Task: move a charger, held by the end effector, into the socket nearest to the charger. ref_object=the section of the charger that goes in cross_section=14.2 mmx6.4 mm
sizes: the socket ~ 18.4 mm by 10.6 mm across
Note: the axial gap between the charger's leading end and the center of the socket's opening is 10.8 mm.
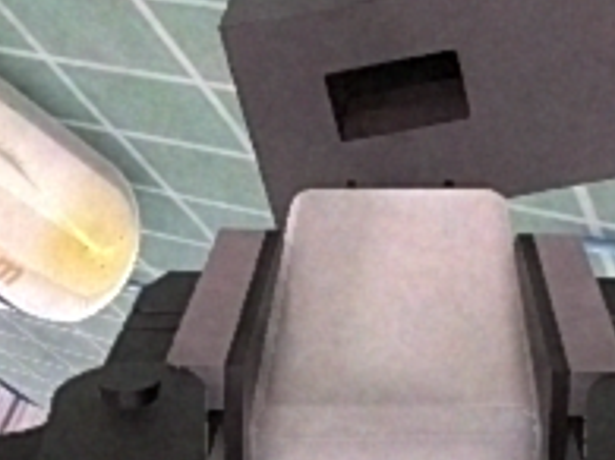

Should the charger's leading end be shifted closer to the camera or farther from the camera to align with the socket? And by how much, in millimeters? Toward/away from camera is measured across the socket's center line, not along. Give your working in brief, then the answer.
Leading end at (399, 201), socket at (397, 96)
Gap along the axis ≈ 10.8 mm
Pushed straight in, it lands at (402, 163)
Its miss has a component of 66.3 px farther from the camera
Scale that way ≈ 6.58 px/mm
Offset = 66.3 / 6.58 = 10.1 mm
=> 10.1 mm closer
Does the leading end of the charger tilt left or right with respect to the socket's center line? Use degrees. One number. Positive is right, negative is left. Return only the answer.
-1
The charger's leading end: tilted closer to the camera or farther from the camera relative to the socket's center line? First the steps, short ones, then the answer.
Leading end at (399, 201)
50 mm back along its center line: (396, 413)
If it were straight, that would be at (385, 450)
The difference has a component of 36.4 px closer to the camera
At about 8.37 px/mm, that's 36.4 / 8.37 = 4.3 mm
Its tail end leans asin(4.3 / 50) = 5° that way, so its leading end points farther from the camera
=> Farther
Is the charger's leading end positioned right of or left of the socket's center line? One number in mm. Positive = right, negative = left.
+1.1
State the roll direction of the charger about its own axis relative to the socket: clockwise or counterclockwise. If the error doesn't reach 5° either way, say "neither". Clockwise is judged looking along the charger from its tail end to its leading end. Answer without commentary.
Clockwise
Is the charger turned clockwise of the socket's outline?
Yes.
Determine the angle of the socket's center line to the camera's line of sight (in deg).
25
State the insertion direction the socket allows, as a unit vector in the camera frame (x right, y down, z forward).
[0.01, -0.37, 0.93]
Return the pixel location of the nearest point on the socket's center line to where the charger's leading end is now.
(395, 131)
